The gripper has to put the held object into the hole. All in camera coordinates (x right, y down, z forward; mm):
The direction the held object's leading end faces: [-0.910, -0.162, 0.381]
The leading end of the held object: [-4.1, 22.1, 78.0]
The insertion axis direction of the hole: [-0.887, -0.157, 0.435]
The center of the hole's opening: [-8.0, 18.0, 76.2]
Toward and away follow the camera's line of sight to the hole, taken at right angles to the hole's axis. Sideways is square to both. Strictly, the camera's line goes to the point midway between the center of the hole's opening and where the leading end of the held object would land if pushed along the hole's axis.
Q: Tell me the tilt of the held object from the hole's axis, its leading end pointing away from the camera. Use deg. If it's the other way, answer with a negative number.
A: -3
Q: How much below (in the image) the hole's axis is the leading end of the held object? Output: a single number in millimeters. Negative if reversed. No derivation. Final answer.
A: 2.1
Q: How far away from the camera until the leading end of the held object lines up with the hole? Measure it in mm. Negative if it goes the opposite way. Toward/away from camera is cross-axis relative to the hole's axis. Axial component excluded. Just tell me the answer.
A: -4.5
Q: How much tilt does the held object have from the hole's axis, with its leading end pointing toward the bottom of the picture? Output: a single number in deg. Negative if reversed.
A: 1
